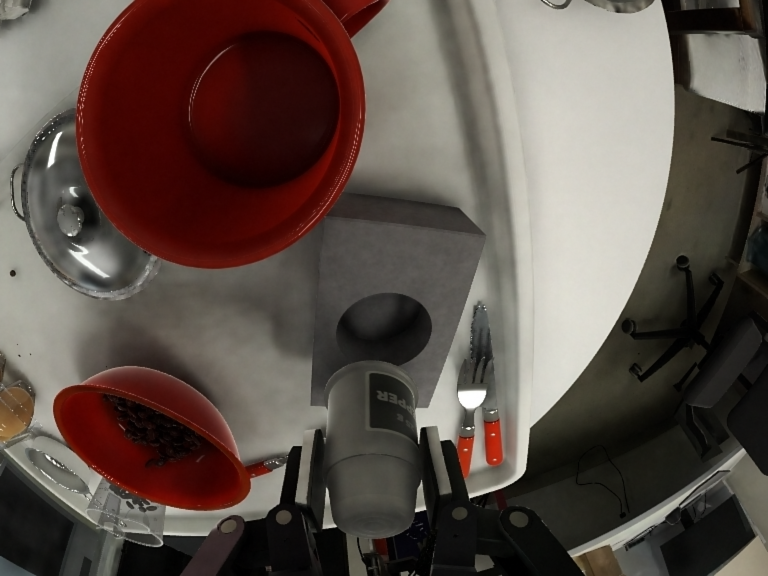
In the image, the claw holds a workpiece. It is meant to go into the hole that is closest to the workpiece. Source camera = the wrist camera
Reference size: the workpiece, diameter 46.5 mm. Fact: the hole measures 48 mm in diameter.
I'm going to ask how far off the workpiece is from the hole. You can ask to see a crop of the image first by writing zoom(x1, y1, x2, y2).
zoom(250, 146, 680, 576)
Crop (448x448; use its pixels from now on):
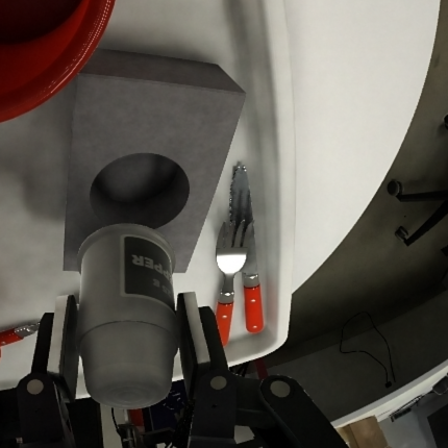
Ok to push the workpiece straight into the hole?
Not yet. Swing the workpiece's rear end 4° right and 7° away from the camera, pivoting on its leading end. Move the workpiece 0.0115 m right and 0.0223 m towards the camera. Then push it straight in.
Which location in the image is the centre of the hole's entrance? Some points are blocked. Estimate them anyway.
(140,195)
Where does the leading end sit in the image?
(126,261)
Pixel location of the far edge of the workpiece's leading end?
(132,294)
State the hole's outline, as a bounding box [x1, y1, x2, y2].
[89, 153, 189, 232]
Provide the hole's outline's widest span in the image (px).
100 px
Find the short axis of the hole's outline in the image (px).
78 px
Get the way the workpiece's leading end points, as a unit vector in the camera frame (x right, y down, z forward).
[-0.04, -0.41, 0.91]
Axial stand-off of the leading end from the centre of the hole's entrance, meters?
0.0199 m
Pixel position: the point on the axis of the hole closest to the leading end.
(146,224)
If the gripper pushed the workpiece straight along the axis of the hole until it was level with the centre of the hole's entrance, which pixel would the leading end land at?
(122,232)
